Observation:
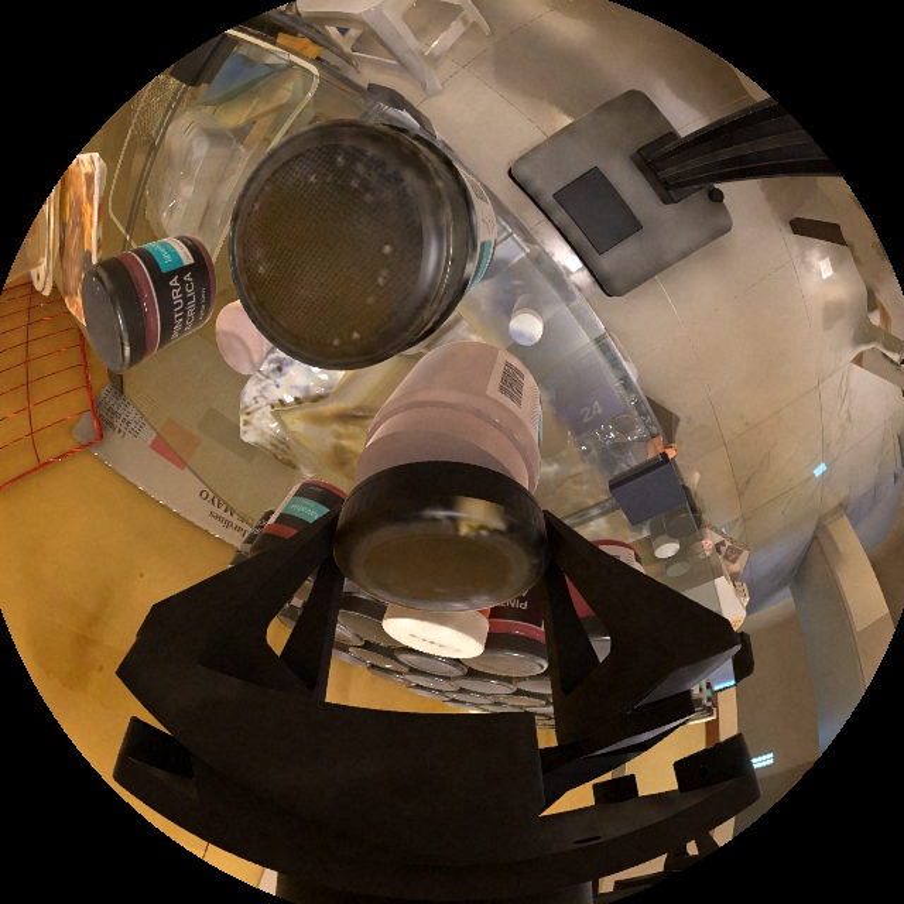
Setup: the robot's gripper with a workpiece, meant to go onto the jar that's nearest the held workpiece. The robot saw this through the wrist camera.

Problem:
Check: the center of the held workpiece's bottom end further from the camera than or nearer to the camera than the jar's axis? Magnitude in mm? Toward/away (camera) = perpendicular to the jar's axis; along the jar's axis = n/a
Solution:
Further, 5 mm

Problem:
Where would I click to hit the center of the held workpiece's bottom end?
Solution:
x=441, y=536

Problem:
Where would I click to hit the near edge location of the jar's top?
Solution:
x=457, y=436

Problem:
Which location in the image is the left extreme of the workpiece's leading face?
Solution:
x=340, y=518

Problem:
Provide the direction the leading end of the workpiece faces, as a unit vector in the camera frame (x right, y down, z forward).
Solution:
[0.01, -0.65, 0.76]

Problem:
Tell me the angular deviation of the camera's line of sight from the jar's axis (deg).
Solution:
50°

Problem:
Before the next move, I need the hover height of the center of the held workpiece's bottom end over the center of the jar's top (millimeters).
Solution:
9 mm

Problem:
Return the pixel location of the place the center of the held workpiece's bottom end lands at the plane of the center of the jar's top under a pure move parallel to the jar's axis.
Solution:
x=448, y=517

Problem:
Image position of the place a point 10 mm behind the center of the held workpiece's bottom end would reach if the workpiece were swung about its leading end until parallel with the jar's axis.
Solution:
x=433, y=561
